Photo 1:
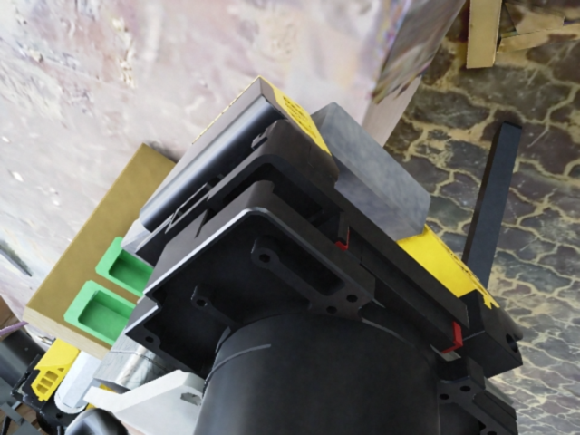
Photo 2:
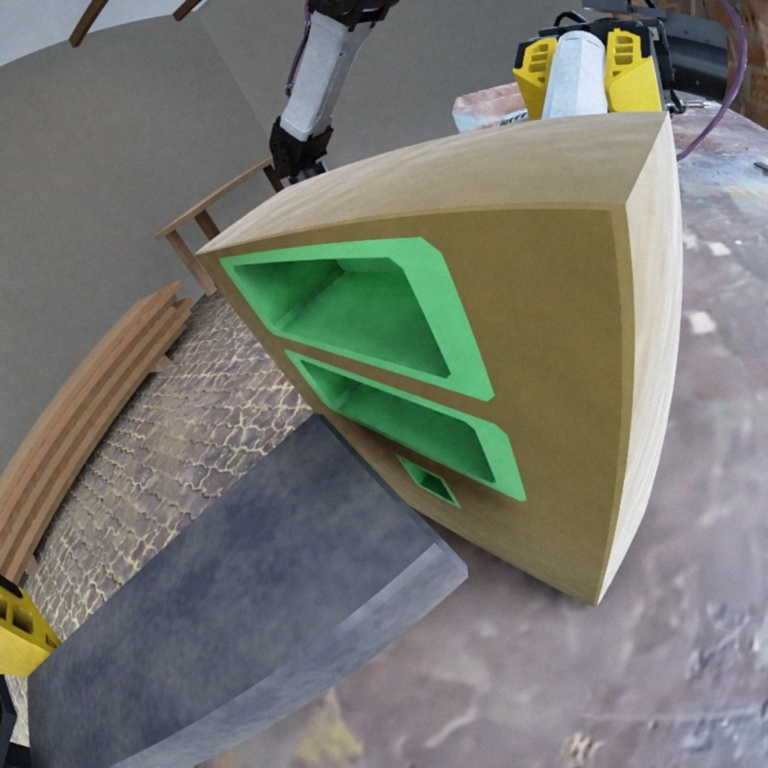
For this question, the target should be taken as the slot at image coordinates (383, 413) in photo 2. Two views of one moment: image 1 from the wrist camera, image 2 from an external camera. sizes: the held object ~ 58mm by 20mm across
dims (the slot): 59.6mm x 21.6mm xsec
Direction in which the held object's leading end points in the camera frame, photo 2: [0.74, -0.65, 0.18]
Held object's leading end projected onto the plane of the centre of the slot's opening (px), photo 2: (413, 446)

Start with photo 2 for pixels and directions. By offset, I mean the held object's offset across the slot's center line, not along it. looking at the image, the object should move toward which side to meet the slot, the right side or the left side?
the left side

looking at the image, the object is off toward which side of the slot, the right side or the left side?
the right side
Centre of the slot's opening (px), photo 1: (159, 283)
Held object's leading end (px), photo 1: (166, 260)

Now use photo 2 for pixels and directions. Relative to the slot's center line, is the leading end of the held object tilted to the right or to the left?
Right
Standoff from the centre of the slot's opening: 11.4 mm

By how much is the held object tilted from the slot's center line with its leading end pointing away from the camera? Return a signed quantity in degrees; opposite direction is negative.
-8.9
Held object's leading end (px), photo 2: (384, 481)

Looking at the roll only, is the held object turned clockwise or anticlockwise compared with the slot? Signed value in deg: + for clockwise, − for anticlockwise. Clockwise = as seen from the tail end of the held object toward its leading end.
-0.9
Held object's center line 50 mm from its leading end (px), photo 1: (207, 242)

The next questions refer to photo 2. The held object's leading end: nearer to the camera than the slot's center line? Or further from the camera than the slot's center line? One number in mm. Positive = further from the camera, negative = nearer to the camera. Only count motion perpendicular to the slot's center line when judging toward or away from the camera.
4.9

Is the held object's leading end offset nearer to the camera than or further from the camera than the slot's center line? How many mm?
Further, 4.9 mm
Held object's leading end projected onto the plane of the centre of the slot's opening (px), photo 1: (161, 265)
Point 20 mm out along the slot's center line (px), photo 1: (167, 275)
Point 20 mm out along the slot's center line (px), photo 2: (327, 477)
